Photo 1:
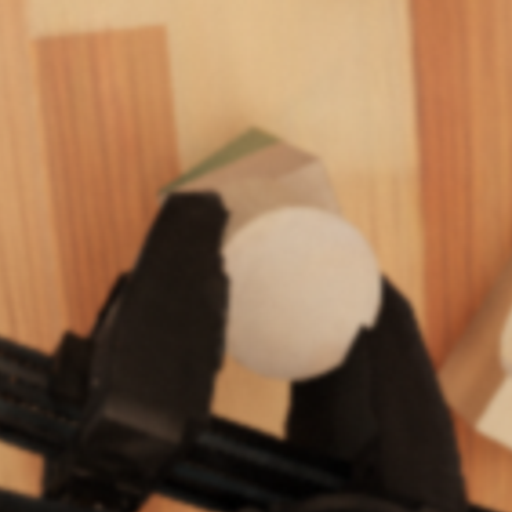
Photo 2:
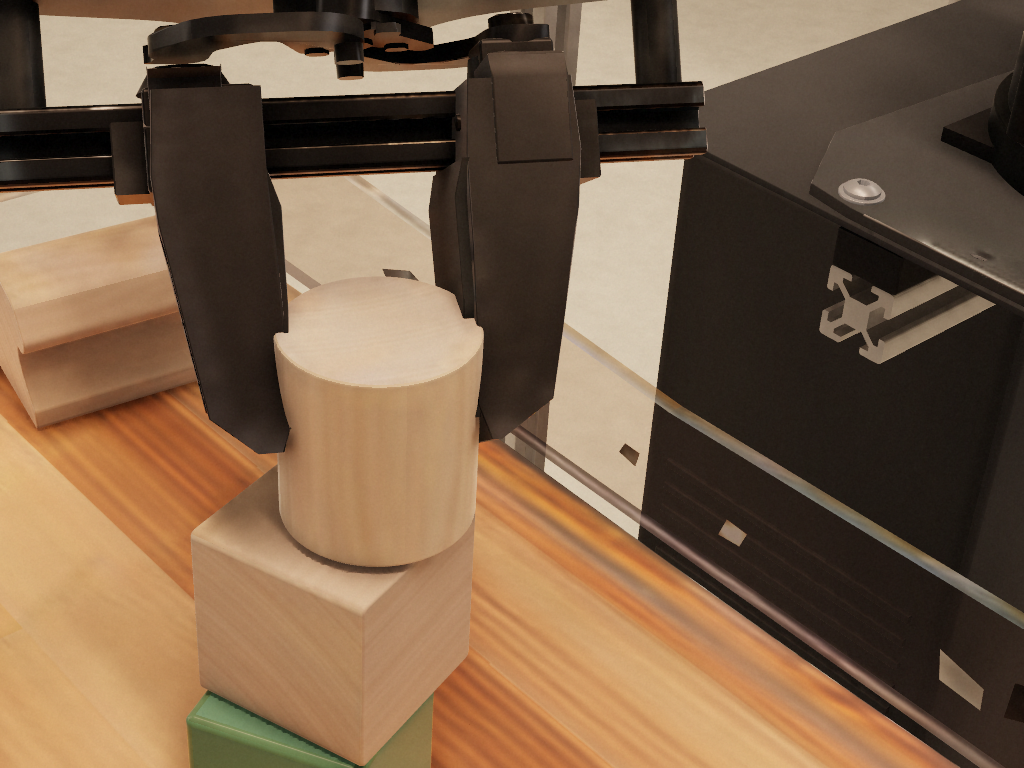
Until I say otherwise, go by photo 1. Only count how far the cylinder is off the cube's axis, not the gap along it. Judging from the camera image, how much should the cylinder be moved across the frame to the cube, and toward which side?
5.6 mm toward the right
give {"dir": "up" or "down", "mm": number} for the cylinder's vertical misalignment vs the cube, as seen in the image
{"dir": "up", "mm": 2.3}
